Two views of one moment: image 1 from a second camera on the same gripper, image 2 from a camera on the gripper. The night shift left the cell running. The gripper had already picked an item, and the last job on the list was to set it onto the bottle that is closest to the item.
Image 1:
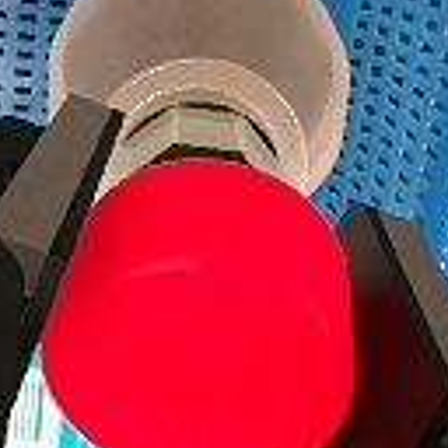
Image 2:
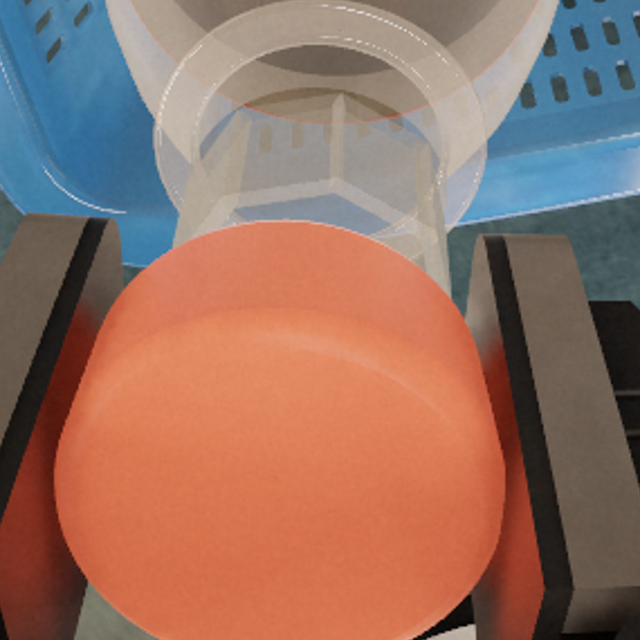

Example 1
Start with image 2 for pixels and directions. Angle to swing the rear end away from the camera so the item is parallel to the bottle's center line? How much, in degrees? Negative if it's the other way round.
14
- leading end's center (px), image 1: (209, 268)
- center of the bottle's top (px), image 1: (196, 223)
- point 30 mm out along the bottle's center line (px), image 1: (195, 358)
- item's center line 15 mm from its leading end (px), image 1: (193, 370)
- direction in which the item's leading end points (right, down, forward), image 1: [0.12, -0.46, 0.88]
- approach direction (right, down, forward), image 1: [0.02, -0.25, 0.97]
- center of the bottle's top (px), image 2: (311, 293)
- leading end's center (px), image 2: (286, 389)
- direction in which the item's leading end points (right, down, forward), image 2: [-0.01, -0.25, 0.97]
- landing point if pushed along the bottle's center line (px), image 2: (293, 292)
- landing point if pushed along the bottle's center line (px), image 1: (208, 227)
